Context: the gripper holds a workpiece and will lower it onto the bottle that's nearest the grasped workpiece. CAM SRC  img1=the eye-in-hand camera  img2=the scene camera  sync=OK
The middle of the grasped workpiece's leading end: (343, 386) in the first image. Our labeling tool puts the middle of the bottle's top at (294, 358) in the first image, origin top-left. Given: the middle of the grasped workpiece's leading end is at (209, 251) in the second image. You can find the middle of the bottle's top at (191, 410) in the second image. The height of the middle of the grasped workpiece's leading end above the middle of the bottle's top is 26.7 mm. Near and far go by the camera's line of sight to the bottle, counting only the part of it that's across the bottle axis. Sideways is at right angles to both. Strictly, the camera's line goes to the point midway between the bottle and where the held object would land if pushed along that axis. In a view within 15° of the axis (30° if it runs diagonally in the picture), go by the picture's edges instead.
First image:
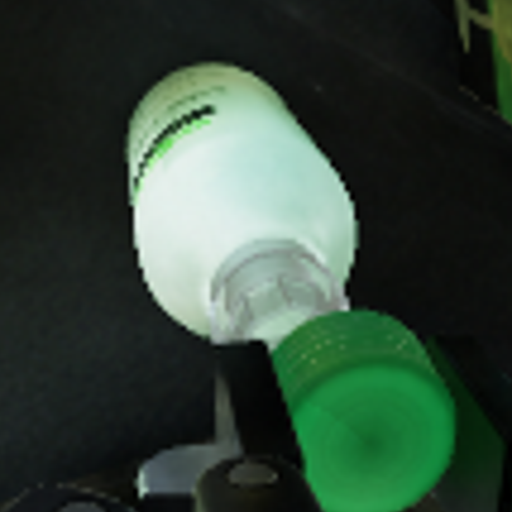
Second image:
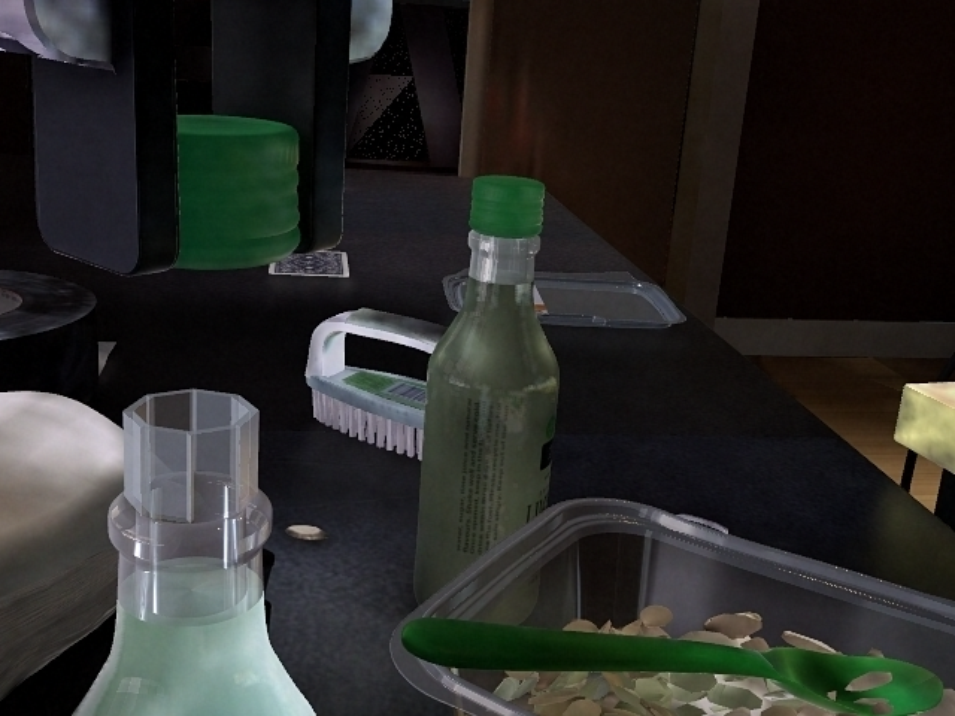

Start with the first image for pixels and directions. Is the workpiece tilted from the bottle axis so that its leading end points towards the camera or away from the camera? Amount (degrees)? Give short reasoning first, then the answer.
If it were straight, the workpiece would be seen about 27° from end-on
It's seen about 28° from end-on
Its rear end leans 28 - 27 = 1° away from the camera, so its leading end points towards the camera
So: towards, 1°

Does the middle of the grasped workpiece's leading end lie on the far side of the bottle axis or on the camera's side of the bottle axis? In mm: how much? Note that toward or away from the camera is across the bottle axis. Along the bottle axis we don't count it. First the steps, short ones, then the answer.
The first image: leading end at (343, 386), bottle at (294, 358)
The second image: leading end at (209, 251), bottle at (191, 410)
Let g be the gap along the axis, d the offset away from the first image's camera, and s the offset to the right in the first image
s ≈ 5.2 mm
In the first image it looks 6.2 mm out along the axis: 0.42 g + 0.91 d - 0.03 s = 6.2
In the second image it looks 22.5 mm out along the axis: 0.94 g + 0.16 d - 0.31 s = 22.5
Solving: g = 26.5 mm, d = -5.3 mm
So: camera's side, 5.3 mm

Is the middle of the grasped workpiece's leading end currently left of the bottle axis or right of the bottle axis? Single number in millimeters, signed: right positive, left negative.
5.2
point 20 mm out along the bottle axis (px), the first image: (315, 411)
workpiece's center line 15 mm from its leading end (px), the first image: (364, 434)
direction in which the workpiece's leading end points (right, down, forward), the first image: [-0.04, -0.33, 0.94]
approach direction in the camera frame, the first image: [-0.03, -0.32, 0.95]
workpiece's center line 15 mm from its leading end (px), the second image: (208, 145)
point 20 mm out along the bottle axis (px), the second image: (191, 284)
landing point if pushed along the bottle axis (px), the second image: (208, 427)
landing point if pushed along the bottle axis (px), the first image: (312, 318)

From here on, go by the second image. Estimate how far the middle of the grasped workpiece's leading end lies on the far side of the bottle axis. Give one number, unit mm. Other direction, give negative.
-7.2

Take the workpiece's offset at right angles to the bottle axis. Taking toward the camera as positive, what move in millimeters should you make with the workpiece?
-7.2 mm
